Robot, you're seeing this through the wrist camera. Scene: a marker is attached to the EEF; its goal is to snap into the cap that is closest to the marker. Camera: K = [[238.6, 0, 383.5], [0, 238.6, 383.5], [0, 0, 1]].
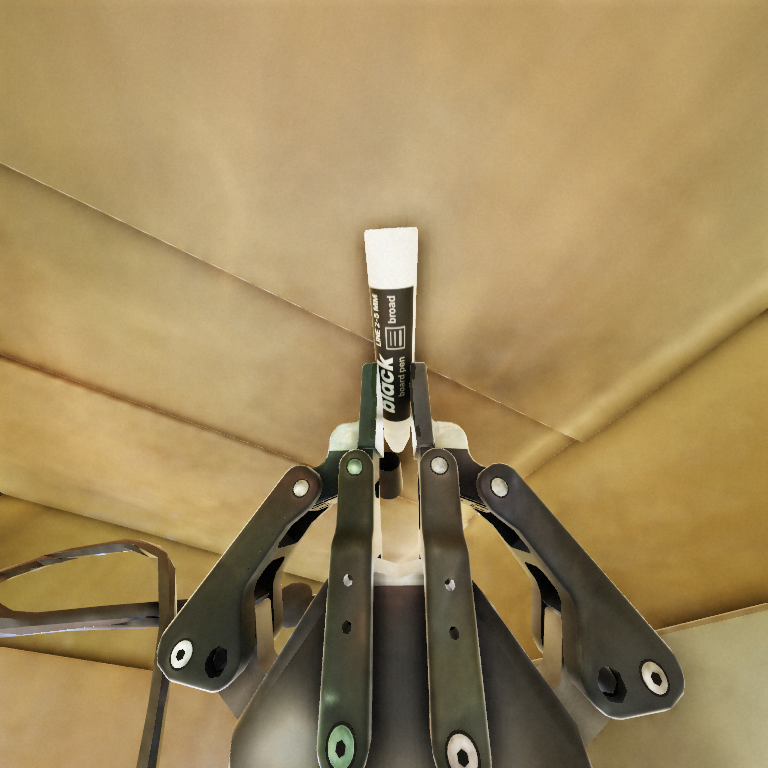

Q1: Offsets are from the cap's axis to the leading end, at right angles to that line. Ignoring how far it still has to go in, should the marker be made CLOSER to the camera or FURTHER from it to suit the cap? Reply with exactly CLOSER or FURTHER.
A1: CLOSER

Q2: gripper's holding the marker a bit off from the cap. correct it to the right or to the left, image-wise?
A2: to the left

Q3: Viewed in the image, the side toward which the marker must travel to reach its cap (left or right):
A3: Left

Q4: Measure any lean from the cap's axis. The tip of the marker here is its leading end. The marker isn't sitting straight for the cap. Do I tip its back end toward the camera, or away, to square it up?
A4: Away
